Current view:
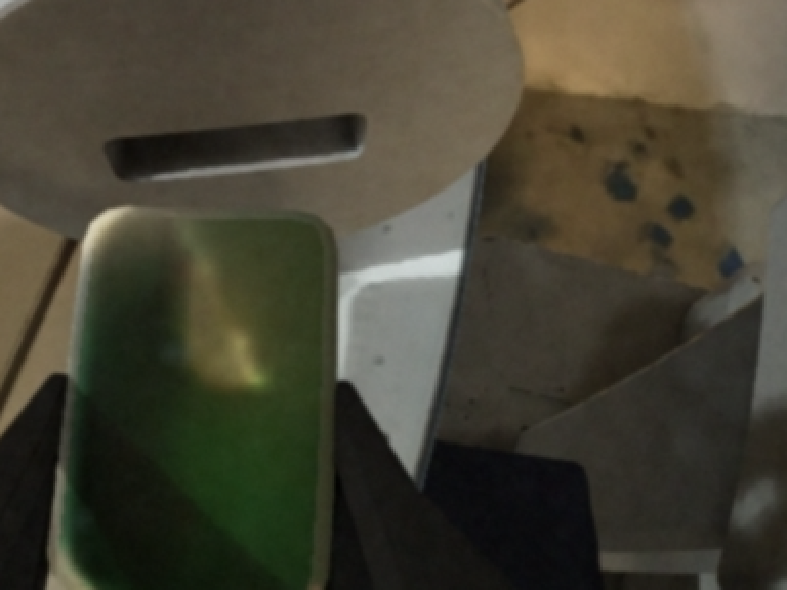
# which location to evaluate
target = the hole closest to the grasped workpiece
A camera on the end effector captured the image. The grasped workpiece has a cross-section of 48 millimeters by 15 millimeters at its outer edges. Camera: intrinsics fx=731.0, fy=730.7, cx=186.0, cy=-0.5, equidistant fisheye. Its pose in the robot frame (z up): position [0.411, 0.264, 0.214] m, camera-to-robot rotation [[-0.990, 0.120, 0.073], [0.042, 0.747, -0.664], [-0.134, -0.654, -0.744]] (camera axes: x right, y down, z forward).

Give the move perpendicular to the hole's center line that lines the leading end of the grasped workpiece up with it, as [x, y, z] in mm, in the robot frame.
[-5.7, 0.0, 4.0]
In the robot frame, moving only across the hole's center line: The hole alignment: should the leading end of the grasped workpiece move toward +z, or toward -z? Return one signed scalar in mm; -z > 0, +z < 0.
-4.0
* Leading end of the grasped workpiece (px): x=213, y=215
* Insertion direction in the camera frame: [-0.04, -0.75, 0.66]
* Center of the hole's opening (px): x=236, y=150
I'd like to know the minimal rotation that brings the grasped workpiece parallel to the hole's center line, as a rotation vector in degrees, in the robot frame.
[7, 0, 7]
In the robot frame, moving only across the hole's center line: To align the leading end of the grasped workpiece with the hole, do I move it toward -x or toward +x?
-x
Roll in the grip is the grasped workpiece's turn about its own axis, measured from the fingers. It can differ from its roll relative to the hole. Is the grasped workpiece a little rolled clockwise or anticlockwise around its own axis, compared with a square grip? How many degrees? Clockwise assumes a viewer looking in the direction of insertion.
Anticlockwise, 7°
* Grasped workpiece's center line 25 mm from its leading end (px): x=205, y=342
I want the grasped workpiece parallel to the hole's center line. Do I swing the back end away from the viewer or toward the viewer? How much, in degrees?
Toward, 7°
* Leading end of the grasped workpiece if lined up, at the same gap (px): x=241, y=204
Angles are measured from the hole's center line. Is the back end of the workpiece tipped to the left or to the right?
left
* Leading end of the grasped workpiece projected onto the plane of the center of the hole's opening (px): x=210, y=163
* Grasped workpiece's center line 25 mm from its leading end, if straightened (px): x=221, y=338
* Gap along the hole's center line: 11.7 mm
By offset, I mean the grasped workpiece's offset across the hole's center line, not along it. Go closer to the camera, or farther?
Closer.
